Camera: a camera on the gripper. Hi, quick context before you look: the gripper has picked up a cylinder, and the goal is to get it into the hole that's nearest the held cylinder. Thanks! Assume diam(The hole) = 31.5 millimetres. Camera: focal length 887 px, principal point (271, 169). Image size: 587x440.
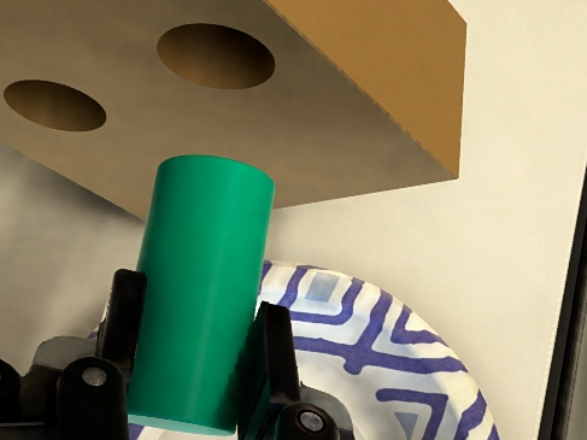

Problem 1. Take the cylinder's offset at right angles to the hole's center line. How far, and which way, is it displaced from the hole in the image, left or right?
6 mm right
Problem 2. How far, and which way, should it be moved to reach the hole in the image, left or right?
6 mm left
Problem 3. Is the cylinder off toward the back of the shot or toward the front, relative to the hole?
Toward the back
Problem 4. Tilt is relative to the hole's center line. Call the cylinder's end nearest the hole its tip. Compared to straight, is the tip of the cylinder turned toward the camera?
Yes
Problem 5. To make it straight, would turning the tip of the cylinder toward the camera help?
No
